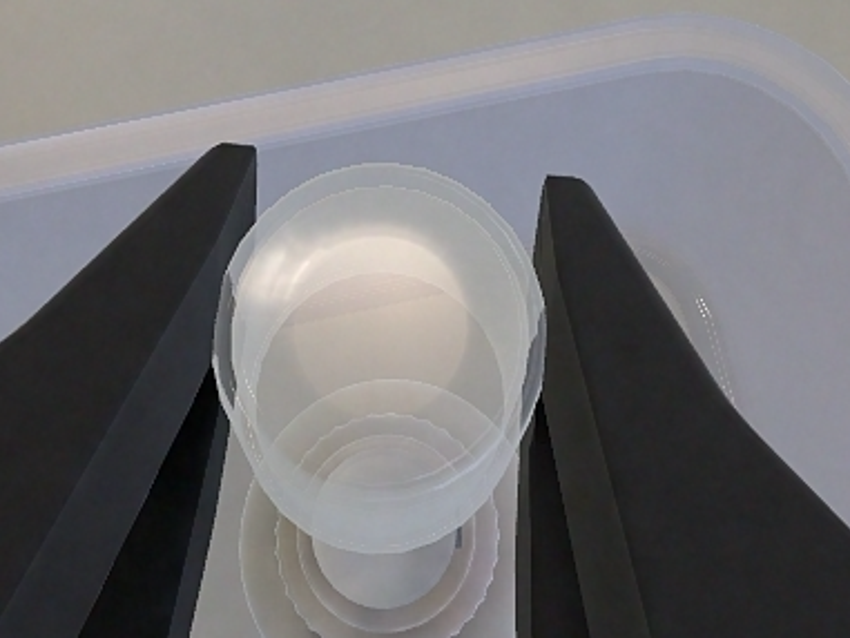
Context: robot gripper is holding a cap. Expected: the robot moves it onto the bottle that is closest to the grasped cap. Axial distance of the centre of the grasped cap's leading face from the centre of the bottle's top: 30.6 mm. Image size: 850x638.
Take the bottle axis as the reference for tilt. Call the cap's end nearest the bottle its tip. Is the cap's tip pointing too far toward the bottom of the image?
Yes

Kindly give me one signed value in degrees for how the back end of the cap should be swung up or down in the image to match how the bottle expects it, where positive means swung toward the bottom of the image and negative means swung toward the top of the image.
+4.0°

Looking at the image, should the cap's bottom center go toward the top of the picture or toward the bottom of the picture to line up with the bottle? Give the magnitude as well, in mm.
7.9 mm down

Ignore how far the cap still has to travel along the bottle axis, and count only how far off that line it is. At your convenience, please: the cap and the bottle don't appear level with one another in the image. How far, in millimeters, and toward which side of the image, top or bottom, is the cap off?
Toward the top, 7.9 mm

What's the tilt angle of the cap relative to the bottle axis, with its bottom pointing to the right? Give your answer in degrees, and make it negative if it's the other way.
-1.1
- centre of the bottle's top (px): (383, 525)
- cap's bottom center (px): (380, 400)
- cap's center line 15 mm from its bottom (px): (380, 361)
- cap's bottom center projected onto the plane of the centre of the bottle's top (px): (385, 434)
